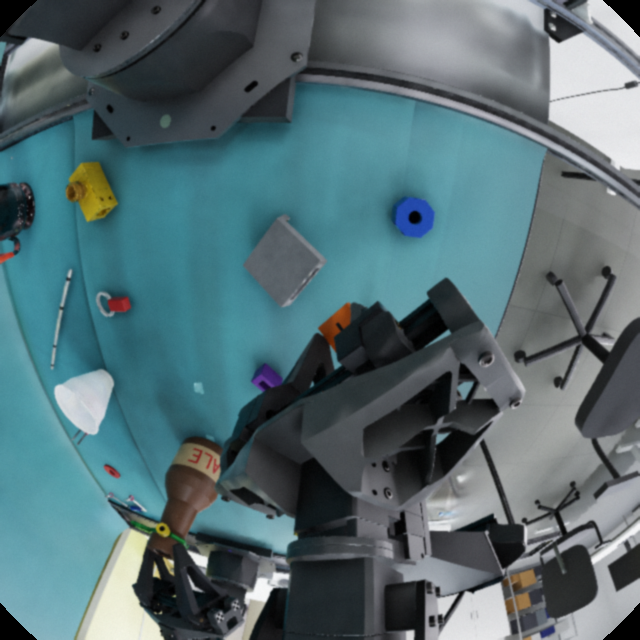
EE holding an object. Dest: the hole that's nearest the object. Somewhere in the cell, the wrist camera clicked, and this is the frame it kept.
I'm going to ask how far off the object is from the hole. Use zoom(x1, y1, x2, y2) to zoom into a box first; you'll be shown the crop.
zoom(260, 250, 360, 350)
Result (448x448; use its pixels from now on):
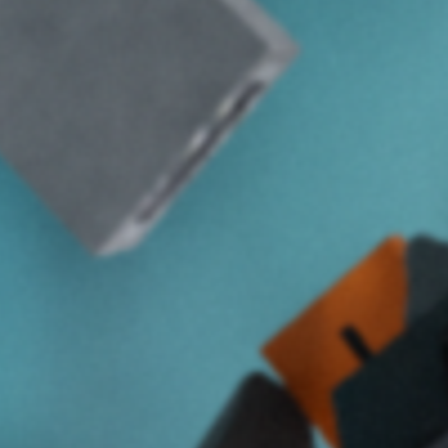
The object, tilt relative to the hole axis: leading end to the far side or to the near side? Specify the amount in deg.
0 deg
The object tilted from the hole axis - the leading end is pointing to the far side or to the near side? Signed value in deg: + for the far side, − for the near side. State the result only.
0
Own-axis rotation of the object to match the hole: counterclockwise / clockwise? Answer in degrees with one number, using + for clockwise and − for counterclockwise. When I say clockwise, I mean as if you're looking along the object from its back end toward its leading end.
6
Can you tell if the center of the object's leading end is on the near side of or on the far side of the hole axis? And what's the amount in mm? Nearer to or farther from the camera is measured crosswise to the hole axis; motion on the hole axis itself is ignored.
Can't tell exactly from this view: somewhere between 3 mm to the near side and 8 mm to the far side. I'd look again from closer, or from another side.
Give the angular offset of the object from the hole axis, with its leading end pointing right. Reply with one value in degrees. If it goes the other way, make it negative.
7
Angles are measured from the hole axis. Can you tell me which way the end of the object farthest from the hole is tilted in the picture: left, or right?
Left
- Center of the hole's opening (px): [198, 153]
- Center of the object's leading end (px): [326, 292]
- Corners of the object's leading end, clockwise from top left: [257, 349], [388, 236], [399, 232], [270, 343]
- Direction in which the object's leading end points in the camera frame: [-0.59, -0.79, 0.14]
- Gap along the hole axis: 30 mm
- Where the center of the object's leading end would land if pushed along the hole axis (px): [196, 156]
